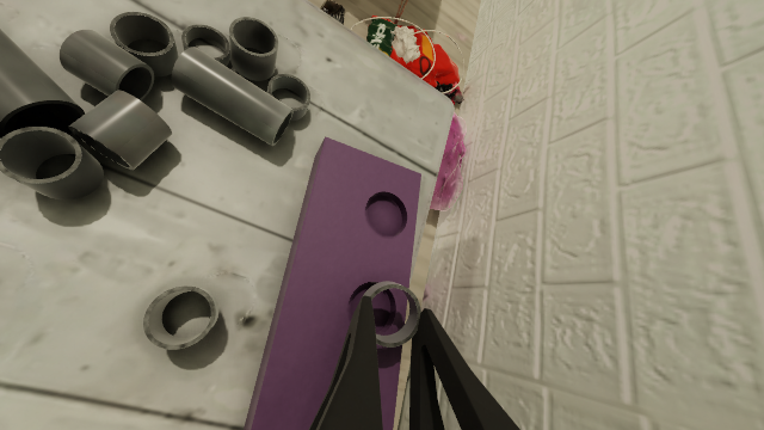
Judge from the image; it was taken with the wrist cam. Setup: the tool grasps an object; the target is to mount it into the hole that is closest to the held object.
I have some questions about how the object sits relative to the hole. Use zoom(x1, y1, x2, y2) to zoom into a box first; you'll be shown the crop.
zoom(320, 240, 440, 360)
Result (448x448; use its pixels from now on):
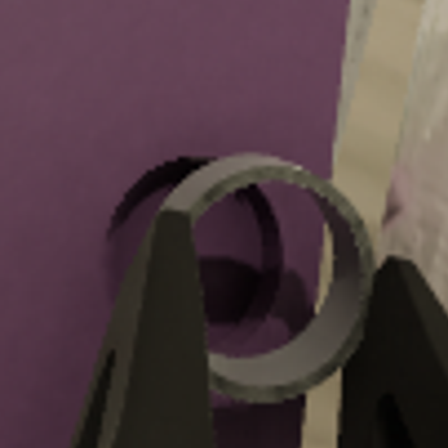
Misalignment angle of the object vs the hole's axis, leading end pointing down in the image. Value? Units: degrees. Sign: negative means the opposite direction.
-10.5
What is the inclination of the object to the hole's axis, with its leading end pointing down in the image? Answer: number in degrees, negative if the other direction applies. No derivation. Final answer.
-10.5
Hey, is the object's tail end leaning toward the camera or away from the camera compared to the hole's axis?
toward
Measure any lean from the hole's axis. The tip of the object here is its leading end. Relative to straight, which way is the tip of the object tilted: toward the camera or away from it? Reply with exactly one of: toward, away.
away
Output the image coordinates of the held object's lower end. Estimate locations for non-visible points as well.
(247, 262)
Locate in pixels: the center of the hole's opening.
(196, 257)
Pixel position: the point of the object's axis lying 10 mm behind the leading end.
(268, 280)
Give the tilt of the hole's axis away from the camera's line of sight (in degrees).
24.0 degrees
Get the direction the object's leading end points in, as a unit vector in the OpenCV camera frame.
[-0.24, 0.10, 0.96]
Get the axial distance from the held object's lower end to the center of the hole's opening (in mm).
16.1 mm
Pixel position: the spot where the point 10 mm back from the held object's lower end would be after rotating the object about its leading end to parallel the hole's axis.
(283, 265)
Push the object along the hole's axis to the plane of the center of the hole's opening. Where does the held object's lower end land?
(197, 257)
